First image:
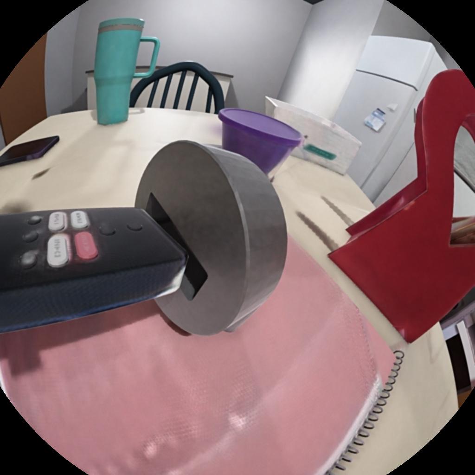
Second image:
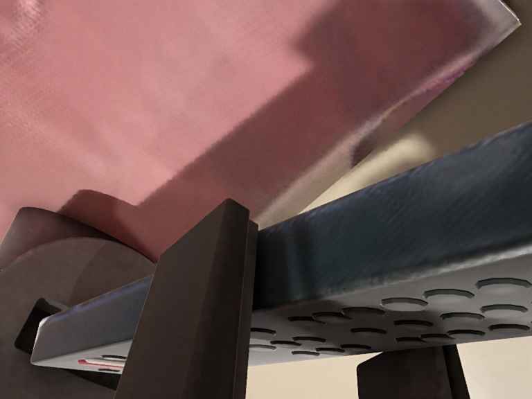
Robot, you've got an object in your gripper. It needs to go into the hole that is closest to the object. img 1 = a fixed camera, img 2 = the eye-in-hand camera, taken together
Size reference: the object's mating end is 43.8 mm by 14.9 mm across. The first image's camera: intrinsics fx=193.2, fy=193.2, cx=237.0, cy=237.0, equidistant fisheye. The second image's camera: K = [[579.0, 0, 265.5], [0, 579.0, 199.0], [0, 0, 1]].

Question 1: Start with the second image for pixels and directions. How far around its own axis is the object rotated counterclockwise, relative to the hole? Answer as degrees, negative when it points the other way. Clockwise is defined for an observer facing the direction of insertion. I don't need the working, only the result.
16
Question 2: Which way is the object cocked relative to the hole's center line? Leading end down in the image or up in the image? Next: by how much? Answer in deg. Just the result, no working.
2° up
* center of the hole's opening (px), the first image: [167, 242]
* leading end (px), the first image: [159, 242]
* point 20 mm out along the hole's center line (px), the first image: [120, 250]
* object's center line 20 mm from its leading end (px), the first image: [110, 248]
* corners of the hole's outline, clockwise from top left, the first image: [151, 189], [210, 274], [190, 304], [142, 222]
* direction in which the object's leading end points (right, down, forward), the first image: [0.63, -0.09, 0.77]
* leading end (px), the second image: [96, 349]
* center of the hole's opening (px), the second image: [92, 349]
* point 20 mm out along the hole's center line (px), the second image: [115, 341]
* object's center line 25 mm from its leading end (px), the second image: [128, 342]
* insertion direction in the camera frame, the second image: [-0.59, 0.32, 0.74]
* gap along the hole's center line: 4 mm
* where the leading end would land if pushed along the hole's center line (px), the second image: [93, 350]
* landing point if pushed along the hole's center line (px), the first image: [166, 241]
